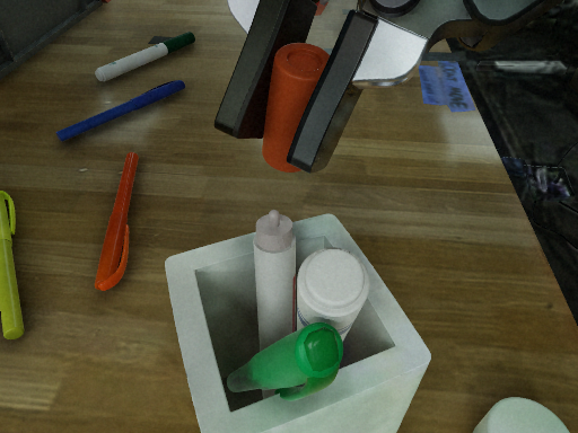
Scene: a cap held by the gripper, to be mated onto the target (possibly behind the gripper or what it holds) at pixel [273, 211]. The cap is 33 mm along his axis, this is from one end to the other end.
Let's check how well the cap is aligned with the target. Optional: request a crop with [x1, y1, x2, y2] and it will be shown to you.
[200, 40, 420, 260]
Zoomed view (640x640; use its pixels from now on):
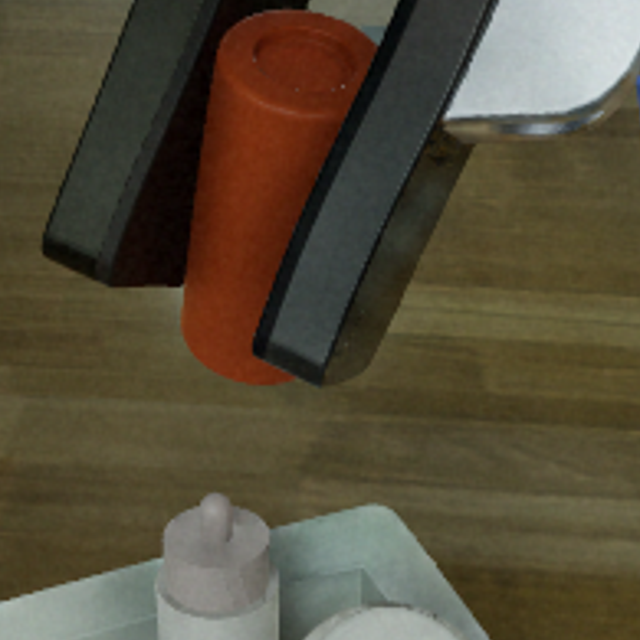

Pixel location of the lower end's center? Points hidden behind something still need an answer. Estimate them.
(255, 329)

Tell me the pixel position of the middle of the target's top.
(215, 498)

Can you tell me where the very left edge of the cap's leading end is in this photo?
(180, 323)

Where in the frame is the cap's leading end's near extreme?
(255, 386)

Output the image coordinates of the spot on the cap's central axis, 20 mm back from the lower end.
(283, 179)

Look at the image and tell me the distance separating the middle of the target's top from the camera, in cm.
13.3 cm

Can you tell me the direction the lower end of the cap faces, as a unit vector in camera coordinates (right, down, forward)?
[-0.13, 0.56, 0.82]

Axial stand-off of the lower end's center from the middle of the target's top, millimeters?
16.8 mm

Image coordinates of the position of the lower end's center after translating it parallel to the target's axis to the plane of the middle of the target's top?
(255, 450)

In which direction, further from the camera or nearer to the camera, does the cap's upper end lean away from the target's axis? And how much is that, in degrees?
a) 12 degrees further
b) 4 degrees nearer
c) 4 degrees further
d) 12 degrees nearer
d

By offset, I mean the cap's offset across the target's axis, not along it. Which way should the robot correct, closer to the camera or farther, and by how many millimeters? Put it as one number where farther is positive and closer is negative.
-8.1 mm

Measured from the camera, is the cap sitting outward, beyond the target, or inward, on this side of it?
Outward
